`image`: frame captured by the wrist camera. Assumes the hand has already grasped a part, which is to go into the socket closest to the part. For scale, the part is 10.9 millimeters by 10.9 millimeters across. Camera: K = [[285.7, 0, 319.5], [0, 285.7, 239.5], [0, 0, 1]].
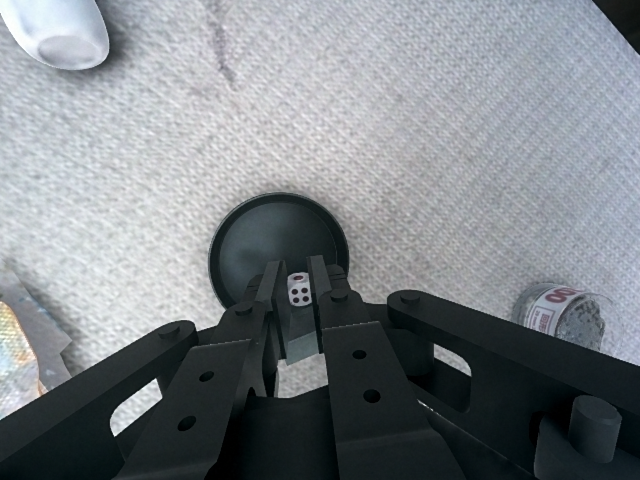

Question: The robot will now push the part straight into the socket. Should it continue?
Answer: No. Swing the part's back end 7.5 degrees to the left, pivoting on its leading end. Twist it 12.5 degrees anticlockwise, as seen from its back end. Then guide it straight in.
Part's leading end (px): [301, 299]
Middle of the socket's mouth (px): [303, 305]
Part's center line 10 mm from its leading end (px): [298, 279]
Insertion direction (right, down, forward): [0.22, 0.89, 0.40]
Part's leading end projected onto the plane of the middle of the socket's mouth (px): [303, 304]
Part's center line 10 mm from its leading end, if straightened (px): [295, 280]
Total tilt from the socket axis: 7.7 degrees
